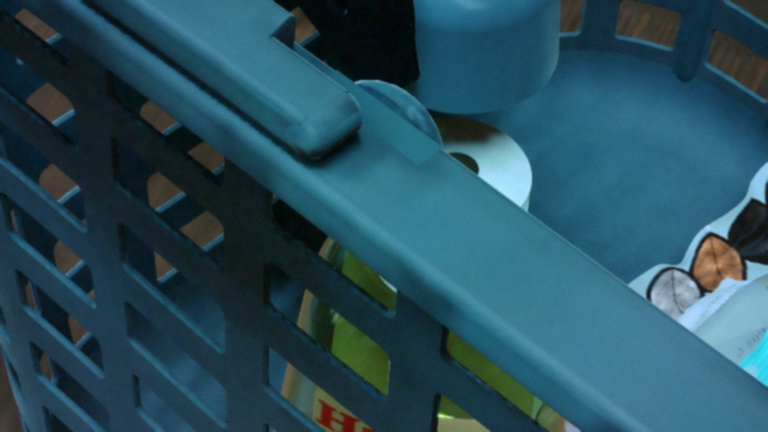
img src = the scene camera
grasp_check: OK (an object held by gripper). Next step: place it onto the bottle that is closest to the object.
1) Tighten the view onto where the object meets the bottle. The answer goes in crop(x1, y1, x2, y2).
crop(290, 0, 650, 360)
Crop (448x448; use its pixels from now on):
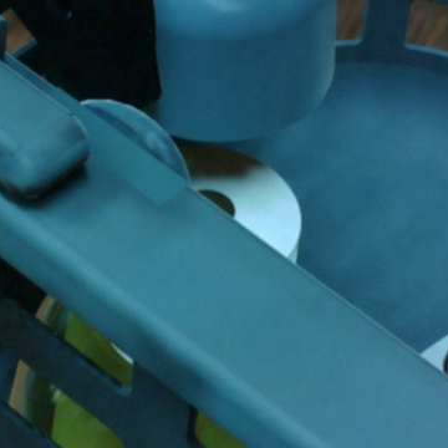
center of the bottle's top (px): (208, 209)
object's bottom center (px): (216, 61)
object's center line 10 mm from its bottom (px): (217, 9)
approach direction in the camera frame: [-0.08, 0.66, 0.74]
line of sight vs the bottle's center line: 43°
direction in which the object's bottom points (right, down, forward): [0.00, 0.69, 0.72]
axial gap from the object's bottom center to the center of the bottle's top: 19.1 mm
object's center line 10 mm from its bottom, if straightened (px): (223, 11)
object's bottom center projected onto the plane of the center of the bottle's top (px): (203, 153)

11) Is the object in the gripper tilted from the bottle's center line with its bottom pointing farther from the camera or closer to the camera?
closer

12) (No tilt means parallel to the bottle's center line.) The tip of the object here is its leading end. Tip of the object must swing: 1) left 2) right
1

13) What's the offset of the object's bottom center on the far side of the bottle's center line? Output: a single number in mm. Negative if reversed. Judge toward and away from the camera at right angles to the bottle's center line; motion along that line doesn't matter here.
+11.2

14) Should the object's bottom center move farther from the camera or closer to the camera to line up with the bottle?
closer
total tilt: 5°
